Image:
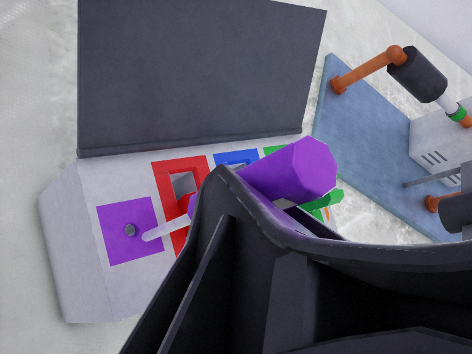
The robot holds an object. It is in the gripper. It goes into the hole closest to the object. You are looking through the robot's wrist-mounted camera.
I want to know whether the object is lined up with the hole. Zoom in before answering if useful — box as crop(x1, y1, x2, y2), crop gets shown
crop(90, 200, 190, 300)
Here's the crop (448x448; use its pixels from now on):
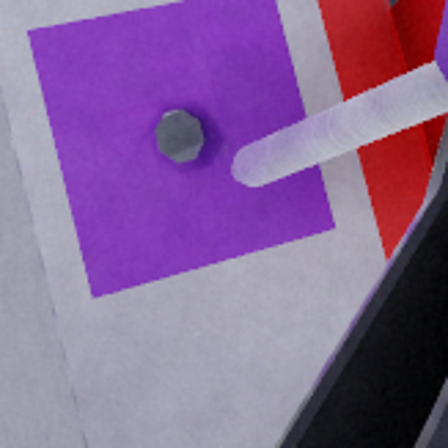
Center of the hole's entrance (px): x=186, y=133
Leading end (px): x=241, y=170
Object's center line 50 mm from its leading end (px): x=423, y=93
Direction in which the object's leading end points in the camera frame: [-0.53, 0.27, 0.80]
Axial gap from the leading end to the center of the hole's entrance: 19 mm
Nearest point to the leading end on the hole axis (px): x=246, y=106
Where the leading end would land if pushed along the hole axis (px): x=181, y=193
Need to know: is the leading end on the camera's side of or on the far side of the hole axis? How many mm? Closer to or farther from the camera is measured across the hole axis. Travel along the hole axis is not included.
Camera's side, 4 mm
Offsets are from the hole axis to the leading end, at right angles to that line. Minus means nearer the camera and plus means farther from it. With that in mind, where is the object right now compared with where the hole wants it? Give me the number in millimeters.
-4 mm
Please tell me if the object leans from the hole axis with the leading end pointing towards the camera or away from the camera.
Away
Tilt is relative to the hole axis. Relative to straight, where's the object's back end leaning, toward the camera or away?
It's leaning toward the camera.
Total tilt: 3°
